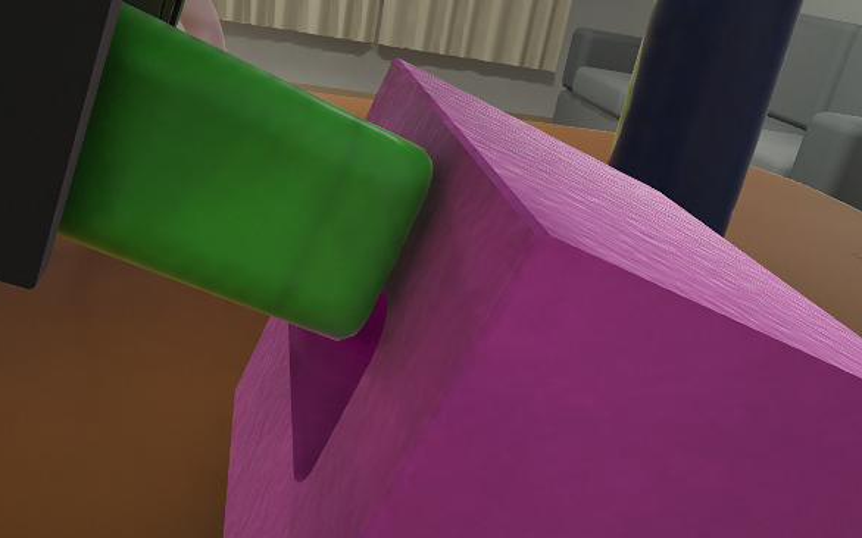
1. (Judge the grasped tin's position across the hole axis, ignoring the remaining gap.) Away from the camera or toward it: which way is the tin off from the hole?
toward
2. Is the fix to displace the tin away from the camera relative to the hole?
Yes
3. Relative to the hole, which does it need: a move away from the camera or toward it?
away
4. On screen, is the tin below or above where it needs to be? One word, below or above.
above
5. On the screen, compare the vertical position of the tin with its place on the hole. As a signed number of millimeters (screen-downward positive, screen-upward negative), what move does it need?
+12.9 mm
